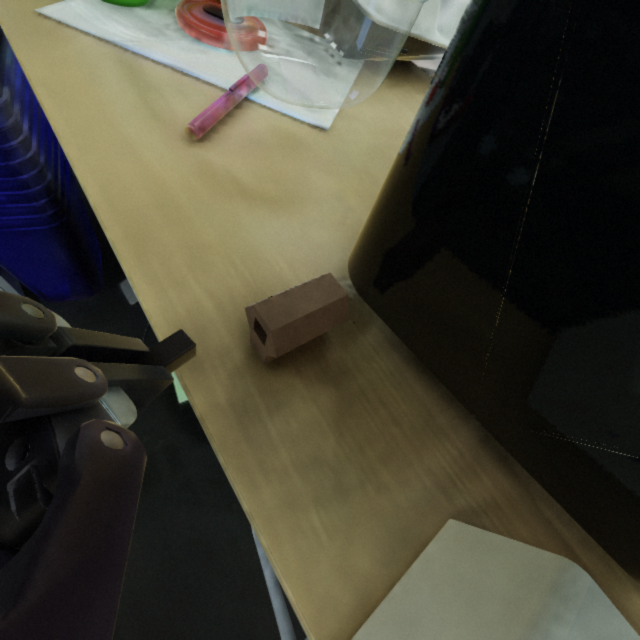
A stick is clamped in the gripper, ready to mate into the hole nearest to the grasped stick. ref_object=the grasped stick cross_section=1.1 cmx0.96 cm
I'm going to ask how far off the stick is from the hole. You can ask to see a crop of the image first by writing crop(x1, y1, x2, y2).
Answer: crop(110, 190, 300, 380)
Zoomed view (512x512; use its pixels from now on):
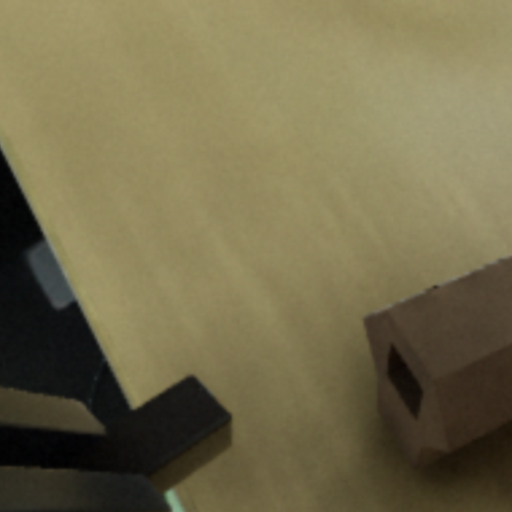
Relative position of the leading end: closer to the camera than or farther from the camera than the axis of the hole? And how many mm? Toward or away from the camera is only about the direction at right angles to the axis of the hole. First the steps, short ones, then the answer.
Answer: Leading end at [214, 409], hole at [404, 382]
Gap along the axis ≈ 29.6 mm
Pushed straight in, it lands at [389, 333]
Its miss has a component of 7.1 px closer to the camera
Scale that way ≈ 1.76 px/mm
Offset = 7.1 / 1.76 = 4.0 mm
Answer: closer, 4.0 mm
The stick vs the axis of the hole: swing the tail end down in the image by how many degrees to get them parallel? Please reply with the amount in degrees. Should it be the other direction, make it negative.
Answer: -11
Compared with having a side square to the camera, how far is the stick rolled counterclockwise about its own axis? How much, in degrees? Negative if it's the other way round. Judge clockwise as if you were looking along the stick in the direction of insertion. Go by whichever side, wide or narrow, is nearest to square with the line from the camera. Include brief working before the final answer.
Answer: Across its leading end, its midline runs from [194, 386] to [235, 431]
Square to the camera, that would run from [195, 383] to [234, 434]
So it's rolled about 22° counterclockwise
Answer: +22
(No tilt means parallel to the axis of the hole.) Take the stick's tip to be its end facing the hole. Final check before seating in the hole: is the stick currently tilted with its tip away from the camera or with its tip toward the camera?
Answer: It is tilted with its tip 8° away from the camera.
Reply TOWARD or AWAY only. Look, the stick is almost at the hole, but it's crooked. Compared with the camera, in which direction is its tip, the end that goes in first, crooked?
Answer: AWAY
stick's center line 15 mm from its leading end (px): [122, 470]
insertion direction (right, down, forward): [0.79, -0.40, 0.47]
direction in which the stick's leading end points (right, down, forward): [0.63, -0.54, 0.56]
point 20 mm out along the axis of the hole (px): [295, 433]
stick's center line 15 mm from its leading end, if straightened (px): [110, 454]
